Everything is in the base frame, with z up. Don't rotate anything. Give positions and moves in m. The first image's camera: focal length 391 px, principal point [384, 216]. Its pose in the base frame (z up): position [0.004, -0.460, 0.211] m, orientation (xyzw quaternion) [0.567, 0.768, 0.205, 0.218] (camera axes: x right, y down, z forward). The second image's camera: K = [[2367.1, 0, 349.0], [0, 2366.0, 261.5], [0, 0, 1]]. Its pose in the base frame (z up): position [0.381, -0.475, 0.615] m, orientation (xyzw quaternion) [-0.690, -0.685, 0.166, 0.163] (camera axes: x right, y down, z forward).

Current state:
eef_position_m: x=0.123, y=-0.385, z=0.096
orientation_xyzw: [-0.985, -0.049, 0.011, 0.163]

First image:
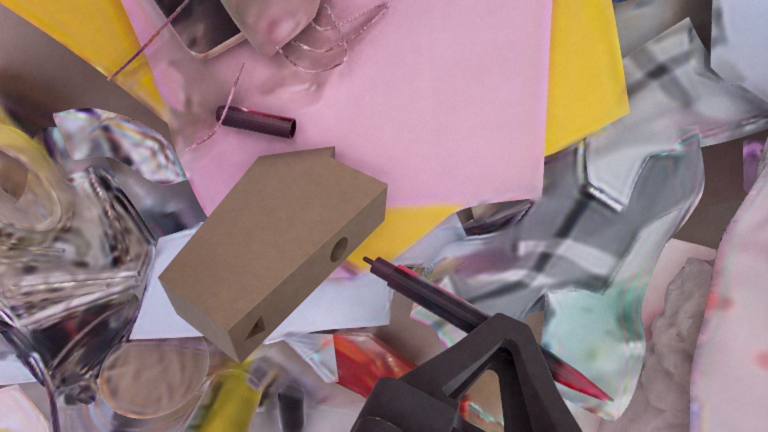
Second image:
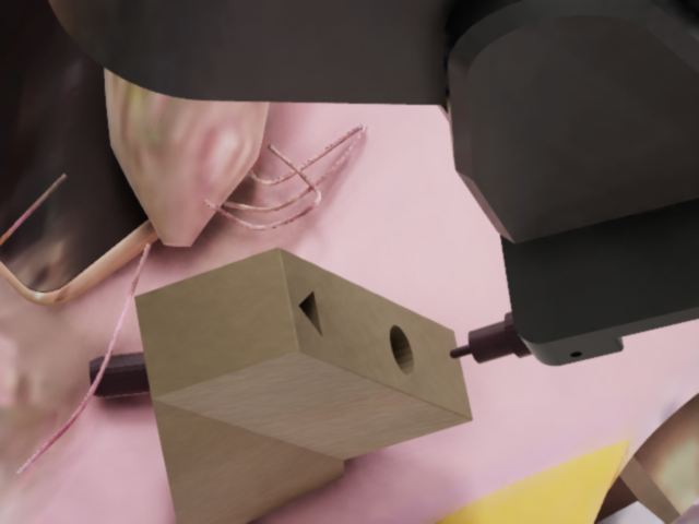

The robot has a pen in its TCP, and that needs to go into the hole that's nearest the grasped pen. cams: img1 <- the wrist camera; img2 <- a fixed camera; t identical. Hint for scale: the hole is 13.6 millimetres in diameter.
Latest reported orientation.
[-0.985, -0.049, 0.011, 0.163]
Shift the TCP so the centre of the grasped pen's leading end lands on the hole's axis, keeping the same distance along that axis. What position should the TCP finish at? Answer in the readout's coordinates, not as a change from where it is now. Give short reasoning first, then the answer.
Now at x=0.123, y=-0.385, z=0.096
Move by x=-0.002, y=-0.003, z=0.005
x: 0.123 - 0.002 = 0.121
y: -0.385 - 0.003 = -0.388
z: 0.096 + 0.005 = 0.101
So: x=0.121, y=-0.388, z=0.101
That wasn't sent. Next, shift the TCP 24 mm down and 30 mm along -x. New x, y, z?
x=0.093, y=-0.385, z=0.072
